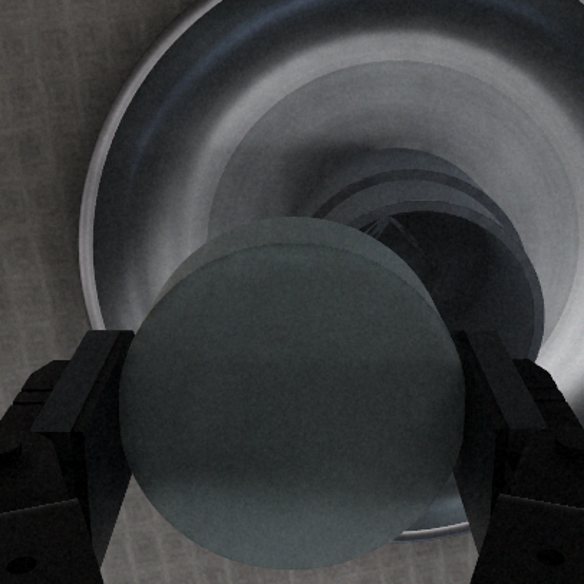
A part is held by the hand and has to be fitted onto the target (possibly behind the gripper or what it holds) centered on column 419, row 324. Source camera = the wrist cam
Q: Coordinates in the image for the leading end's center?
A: (294, 366)
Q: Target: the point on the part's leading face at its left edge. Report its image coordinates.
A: (143, 390)
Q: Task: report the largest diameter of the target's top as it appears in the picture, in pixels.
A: 255 px
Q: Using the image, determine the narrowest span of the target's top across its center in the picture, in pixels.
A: 235 px
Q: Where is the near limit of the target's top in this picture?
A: (403, 200)
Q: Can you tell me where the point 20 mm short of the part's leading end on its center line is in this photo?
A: (294, 410)
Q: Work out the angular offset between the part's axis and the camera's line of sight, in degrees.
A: 19°
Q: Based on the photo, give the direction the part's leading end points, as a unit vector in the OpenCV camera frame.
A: [-0.05, -0.24, 0.97]
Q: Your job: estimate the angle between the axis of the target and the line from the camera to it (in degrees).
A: 20°
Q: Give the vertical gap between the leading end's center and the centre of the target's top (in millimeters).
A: 8.7 mm
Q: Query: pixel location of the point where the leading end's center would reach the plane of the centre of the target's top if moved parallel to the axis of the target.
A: (295, 349)
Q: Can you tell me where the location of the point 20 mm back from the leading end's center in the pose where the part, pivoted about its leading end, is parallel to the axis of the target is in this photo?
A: (293, 414)
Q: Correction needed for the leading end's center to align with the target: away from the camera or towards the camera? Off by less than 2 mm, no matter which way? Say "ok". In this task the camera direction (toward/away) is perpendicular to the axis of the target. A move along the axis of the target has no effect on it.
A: ok
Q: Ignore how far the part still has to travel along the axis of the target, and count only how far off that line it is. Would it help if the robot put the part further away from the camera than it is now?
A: No
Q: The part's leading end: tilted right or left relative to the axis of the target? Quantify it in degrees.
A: Left, 1°
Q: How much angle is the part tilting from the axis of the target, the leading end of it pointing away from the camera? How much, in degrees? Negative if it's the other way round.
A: +2
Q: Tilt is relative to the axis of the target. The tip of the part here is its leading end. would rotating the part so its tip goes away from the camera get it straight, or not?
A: no
